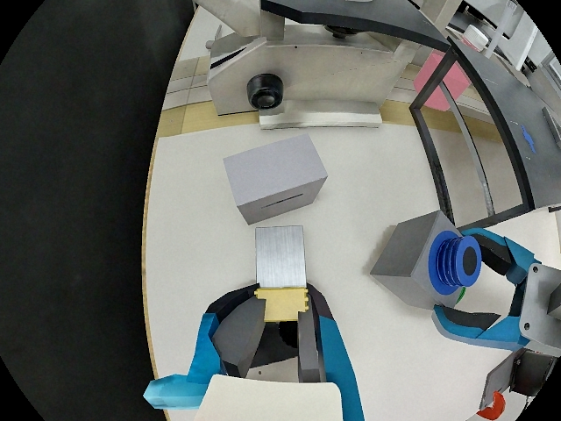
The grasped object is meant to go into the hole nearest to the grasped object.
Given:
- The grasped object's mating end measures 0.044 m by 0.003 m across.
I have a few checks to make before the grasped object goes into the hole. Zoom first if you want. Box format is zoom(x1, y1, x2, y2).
zoom(200, 130, 420, 350)
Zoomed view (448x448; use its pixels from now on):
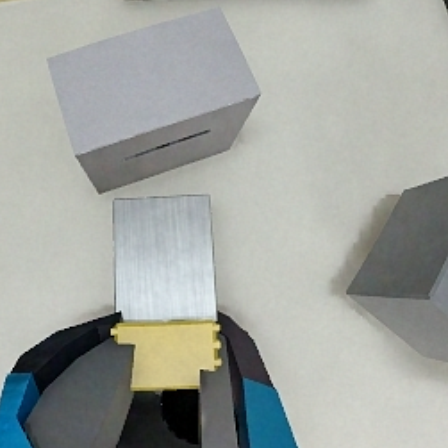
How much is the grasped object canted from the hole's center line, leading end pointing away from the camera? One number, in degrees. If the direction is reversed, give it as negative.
8
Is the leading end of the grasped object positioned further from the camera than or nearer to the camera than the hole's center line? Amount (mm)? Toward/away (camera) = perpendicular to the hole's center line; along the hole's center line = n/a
Hard to tell from this view: somewhere between 8.0 mm nearer and 5.0 mm further. I'd look again from closer, or from another side.
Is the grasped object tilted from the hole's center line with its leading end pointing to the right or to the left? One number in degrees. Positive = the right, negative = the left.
17
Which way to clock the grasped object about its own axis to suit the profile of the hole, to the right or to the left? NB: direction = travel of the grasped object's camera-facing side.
Right
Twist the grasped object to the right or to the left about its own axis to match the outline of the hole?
Right
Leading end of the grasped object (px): [161, 197]
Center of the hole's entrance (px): [166, 145]
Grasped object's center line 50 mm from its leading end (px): [165, 308]
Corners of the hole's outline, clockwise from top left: [119, 159], [211, 128], [210, 132], [120, 162]
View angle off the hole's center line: 75°
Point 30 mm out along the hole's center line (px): [188, 204]
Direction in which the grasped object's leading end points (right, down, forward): [-0.04, -0.94, 0.35]
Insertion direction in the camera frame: [-0.34, -0.91, 0.23]
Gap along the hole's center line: 22.7 mm
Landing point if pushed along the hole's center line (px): [145, 151]
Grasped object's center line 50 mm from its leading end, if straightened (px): [199, 301]
